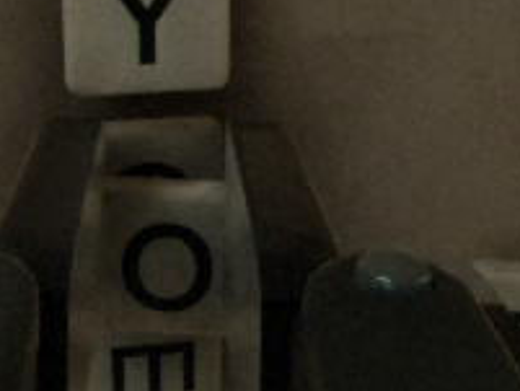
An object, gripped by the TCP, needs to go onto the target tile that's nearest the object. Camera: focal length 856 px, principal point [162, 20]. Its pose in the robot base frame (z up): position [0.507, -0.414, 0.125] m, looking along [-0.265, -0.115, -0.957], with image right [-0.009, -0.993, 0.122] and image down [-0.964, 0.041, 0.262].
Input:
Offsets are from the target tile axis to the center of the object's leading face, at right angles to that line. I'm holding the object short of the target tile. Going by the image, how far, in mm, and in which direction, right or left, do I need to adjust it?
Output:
1 mm, left

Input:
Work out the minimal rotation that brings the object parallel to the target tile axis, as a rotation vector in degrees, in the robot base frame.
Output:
[10, -1, 0]

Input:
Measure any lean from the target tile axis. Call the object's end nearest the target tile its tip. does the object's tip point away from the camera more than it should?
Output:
yes

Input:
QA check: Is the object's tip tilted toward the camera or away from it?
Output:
The tip is tilted 3° away from the camera.

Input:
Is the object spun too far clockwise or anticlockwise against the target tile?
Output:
clockwise

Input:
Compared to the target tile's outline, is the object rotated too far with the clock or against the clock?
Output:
with

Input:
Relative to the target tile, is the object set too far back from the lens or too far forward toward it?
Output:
Too far back from the lens, 5 mm.

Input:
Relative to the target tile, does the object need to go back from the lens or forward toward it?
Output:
Forward toward the lens, 5 mm.

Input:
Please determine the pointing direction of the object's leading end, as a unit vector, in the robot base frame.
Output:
[-0.02, -0.17, -0.98]

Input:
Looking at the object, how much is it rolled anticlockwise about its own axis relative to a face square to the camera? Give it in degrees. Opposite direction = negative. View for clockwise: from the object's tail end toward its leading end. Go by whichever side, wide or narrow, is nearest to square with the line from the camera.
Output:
+3

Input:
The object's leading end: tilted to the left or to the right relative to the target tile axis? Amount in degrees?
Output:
9 degrees right

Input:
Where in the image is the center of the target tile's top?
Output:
[149, 201]

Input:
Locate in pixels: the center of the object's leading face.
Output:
[166, 248]

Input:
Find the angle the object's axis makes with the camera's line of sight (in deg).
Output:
29

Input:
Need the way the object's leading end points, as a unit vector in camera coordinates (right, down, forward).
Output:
[0.05, -0.24, 0.97]

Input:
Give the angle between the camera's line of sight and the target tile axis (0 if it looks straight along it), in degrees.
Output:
28

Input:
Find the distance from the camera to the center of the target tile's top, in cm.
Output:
11.0 cm

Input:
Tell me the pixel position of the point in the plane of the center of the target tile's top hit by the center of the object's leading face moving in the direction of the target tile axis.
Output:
[163, 236]

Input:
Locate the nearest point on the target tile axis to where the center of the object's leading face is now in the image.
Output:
[152, 212]
